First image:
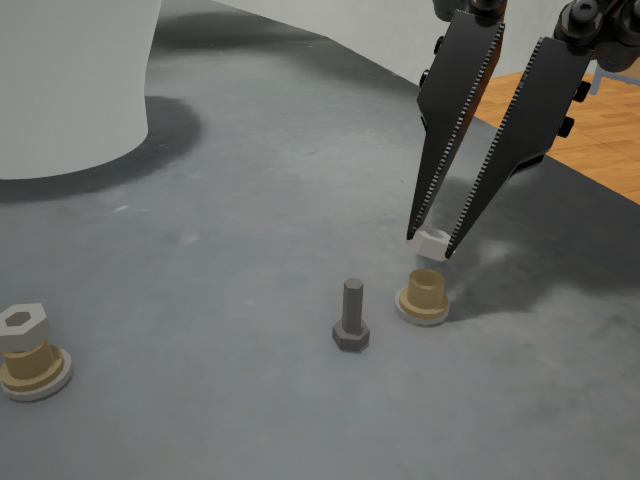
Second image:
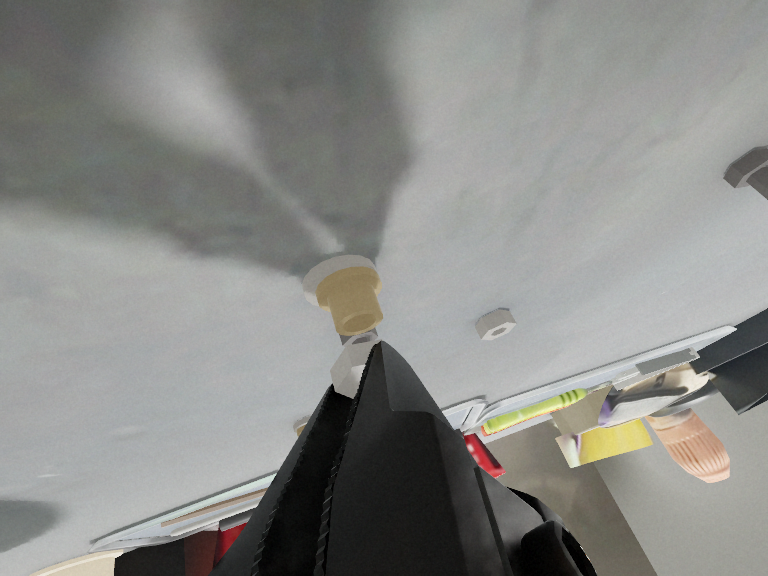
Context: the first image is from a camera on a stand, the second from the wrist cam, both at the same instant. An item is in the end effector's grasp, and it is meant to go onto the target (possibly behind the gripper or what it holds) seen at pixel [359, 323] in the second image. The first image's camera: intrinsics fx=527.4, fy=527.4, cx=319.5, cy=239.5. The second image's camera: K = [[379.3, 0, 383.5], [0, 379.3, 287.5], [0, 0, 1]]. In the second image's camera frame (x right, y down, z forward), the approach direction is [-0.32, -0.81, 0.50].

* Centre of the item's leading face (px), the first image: (427, 250)
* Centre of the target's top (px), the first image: (426, 278)
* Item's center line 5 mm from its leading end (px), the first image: (434, 234)
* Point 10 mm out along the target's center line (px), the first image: (431, 248)
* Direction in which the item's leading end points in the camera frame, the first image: [-0.29, 0.89, 0.35]
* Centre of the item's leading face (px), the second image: (364, 363)
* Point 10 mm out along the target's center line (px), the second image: (375, 368)
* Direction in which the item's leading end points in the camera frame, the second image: [-0.27, -0.59, 0.76]
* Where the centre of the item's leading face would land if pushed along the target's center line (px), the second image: (351, 324)
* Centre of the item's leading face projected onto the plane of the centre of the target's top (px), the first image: (424, 275)
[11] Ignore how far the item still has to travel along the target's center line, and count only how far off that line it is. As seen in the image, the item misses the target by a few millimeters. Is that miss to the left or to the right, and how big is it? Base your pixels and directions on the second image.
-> To the left, 1.6 mm
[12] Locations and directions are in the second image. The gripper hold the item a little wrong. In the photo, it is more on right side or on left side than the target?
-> Left side
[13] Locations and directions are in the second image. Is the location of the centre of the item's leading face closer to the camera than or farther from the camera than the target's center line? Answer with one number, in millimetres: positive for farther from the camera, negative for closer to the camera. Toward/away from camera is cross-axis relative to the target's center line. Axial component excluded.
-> -0.5
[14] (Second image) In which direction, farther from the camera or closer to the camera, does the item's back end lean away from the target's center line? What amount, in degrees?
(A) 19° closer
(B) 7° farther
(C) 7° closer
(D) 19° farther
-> A
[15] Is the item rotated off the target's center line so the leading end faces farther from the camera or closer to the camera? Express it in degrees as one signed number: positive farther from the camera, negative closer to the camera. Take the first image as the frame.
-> -14
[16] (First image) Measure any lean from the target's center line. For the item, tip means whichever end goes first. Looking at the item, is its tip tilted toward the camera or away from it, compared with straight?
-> toward
